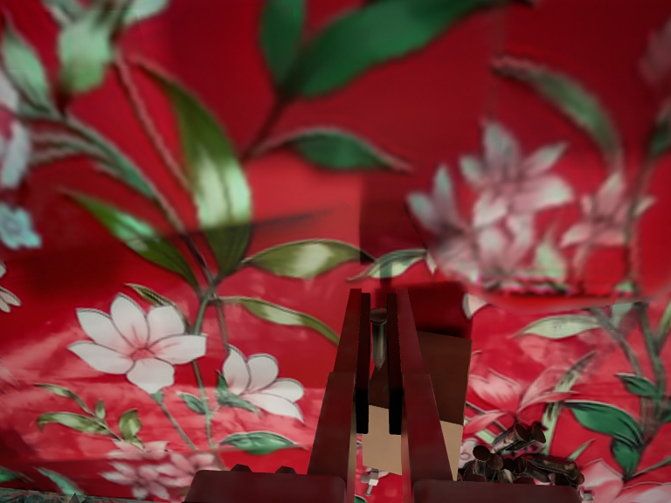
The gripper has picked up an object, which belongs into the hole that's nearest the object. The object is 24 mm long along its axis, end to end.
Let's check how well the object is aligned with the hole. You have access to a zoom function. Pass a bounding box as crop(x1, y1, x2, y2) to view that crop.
crop(300, 300, 420, 420)
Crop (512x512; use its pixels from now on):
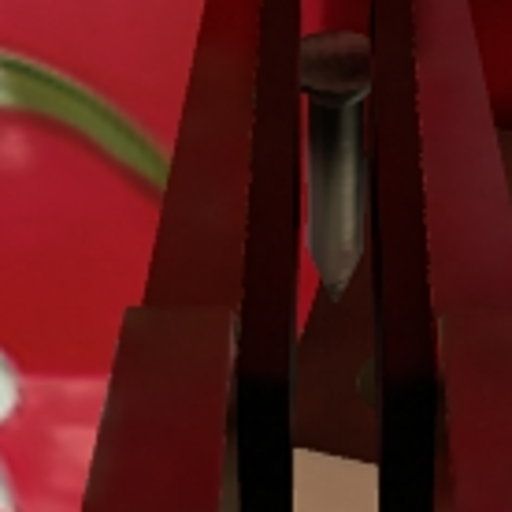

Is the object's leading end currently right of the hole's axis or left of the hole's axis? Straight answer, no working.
left

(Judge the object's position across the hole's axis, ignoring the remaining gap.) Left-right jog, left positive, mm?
-6 mm

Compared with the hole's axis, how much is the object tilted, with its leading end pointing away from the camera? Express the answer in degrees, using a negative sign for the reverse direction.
-1

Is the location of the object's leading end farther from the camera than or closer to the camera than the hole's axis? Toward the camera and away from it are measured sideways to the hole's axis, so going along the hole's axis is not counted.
farther

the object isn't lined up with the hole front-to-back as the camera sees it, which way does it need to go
forward, toward the camera
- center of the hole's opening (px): (404, 383)
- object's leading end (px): (335, 300)
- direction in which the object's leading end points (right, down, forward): [0.04, 0.88, 0.47]
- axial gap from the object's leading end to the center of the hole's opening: 3 mm
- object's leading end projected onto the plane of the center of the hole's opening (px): (335, 326)
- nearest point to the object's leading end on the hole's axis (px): (405, 357)
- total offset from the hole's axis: 8 mm
